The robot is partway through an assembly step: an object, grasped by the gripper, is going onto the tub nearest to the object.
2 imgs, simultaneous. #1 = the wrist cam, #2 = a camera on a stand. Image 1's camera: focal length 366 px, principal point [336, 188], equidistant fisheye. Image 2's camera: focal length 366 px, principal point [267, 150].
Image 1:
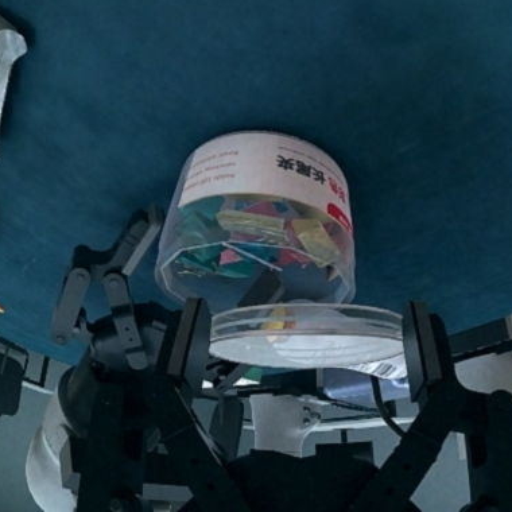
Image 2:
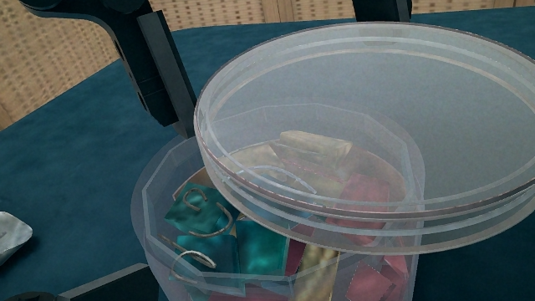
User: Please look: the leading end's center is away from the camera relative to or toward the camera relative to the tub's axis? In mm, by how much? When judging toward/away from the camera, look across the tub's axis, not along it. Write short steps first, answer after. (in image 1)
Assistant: Image 1: leading end at [307, 332], tub at [254, 290]
Image 2: leading end at [361, 119], tub at [272, 166]
Let g be the gap along the axis, d the offset away from image 1's camera, and s the offset to the right in image 1
s ≈ 26.4 mm
In image 1 it looks 18.9 mm out along the axis: 0.92 g + 0.4 d - 0.03 s = 18.9
In image 2 it looks 8.9 mm out along the axis: 0.8 g - 0.56 d + 0.2 s = 8.9
Solving: g = 14.9 mm, d = 14.9 mm
So: 14.9 mm away

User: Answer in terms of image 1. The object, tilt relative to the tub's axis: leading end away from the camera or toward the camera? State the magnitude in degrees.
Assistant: 5° toward

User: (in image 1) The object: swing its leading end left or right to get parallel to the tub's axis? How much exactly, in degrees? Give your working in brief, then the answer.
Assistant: Leading end at [307, 332]
10 mm back along its center line: [307, 351]
If it were straight, that would be at [307, 351]
The difference has a component of 0.2 px right
At about 2.05 px/mm, that's 0.2 / 2.05 = 0.1 mm
Its tail end leans asin(0.1 / 10) = 1° that way, so its leading end points left
So: 1° right
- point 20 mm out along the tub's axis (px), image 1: [251, 330]
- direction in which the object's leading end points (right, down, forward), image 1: [-0.04, -0.81, 0.58]
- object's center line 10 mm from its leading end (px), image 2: [363, 91]
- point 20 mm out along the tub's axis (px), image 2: [262, 116]
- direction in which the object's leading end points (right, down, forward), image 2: [0.12, 0.78, 0.62]
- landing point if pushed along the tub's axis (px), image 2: [362, 158]
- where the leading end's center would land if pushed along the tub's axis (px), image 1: [307, 304]

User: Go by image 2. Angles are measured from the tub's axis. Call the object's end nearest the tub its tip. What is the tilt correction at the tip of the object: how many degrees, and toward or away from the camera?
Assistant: 4° toward the camera

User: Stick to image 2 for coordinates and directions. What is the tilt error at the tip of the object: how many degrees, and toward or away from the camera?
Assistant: 4° away from the camera
